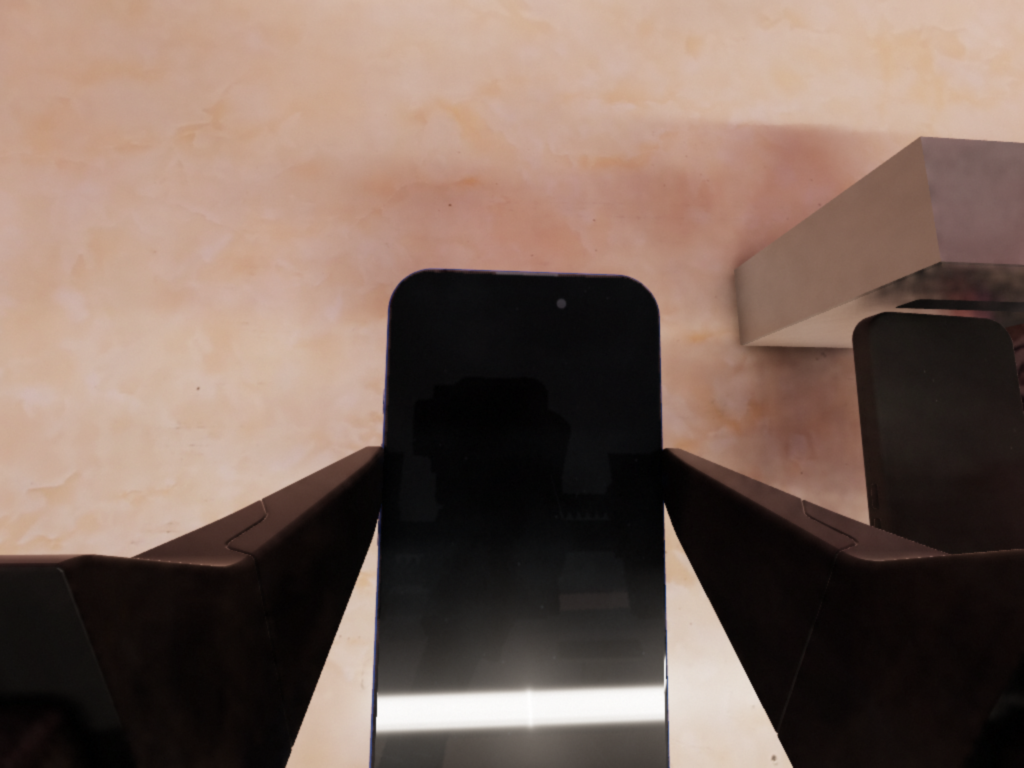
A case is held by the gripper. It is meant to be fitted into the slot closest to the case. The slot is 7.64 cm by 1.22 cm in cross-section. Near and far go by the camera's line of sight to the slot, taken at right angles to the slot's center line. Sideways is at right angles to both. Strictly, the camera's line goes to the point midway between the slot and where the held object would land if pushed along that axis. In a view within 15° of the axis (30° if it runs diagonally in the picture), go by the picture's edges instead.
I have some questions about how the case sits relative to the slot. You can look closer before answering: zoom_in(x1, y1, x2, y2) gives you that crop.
zoom_in(624, 260, 1024, 660)
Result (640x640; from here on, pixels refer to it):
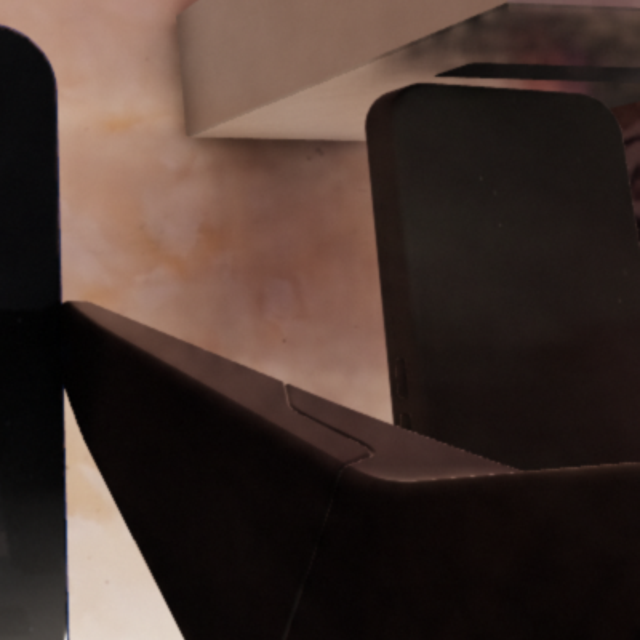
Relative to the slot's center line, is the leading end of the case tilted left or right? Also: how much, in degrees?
1.2° right
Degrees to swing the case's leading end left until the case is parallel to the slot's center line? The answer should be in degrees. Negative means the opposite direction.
1.2
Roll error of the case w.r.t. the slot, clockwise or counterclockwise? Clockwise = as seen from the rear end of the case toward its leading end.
clockwise
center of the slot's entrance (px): [570, 73]
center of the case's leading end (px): [488, 91]
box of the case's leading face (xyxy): [378, 79, 599, 102]
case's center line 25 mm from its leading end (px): [498, 174]
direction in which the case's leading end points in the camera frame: [0.03, -0.99, 0.15]
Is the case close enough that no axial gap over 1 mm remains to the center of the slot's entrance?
no
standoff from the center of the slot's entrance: 0.50 cm
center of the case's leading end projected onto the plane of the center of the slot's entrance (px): [485, 75]
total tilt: 1.5°
